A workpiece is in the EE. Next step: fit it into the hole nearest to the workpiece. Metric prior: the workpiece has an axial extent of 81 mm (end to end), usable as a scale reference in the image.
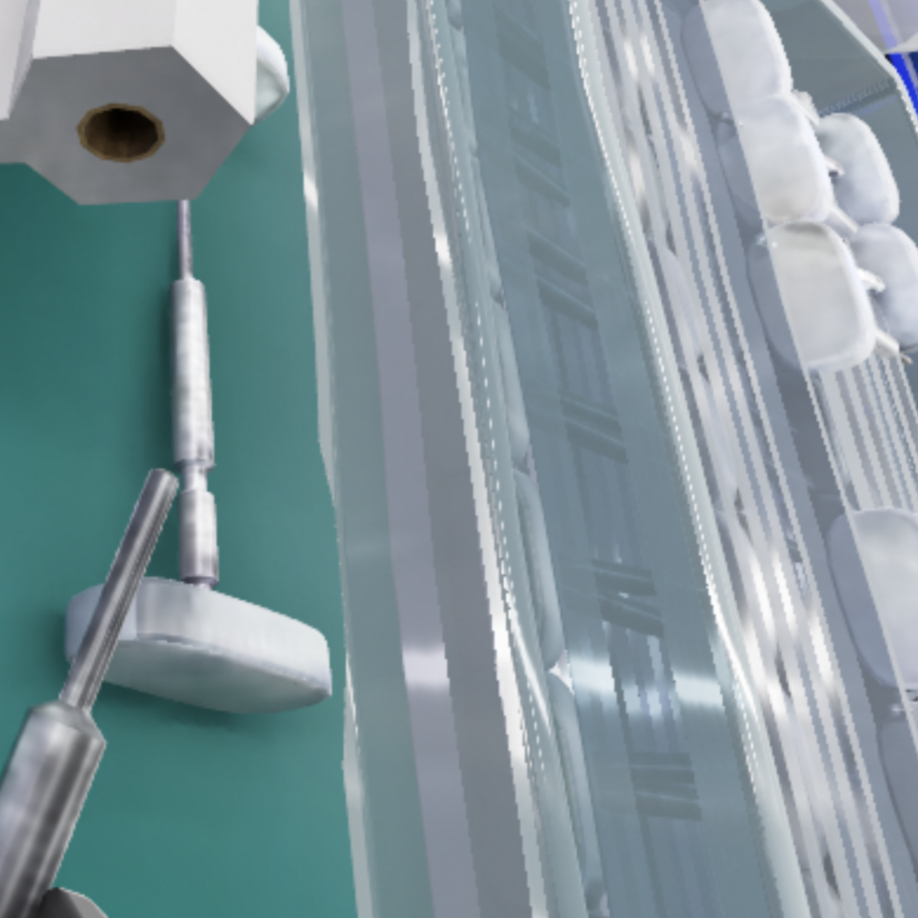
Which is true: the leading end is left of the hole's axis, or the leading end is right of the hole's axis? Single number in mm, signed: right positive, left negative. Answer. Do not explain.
6.1
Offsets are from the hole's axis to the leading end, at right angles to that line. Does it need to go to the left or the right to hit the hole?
left
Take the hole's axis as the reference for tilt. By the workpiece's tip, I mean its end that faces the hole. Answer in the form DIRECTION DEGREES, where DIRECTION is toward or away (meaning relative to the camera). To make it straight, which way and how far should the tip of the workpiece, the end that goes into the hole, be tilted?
away 9
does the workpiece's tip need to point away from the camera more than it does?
yes
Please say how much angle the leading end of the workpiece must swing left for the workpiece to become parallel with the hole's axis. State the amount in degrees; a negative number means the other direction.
17
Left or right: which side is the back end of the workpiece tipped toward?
Left
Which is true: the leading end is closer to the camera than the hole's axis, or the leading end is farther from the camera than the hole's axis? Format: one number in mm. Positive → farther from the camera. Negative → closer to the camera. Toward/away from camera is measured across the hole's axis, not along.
-1.5
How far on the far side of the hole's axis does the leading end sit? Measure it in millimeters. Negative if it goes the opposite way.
-1.5
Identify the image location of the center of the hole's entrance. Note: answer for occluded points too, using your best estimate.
x=120, y=134
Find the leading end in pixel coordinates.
x=166, y=471
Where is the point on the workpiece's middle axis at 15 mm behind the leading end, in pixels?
x=89, y=667
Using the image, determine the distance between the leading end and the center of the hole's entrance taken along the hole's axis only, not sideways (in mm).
33.1
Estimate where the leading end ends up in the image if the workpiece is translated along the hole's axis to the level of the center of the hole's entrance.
x=189, y=126
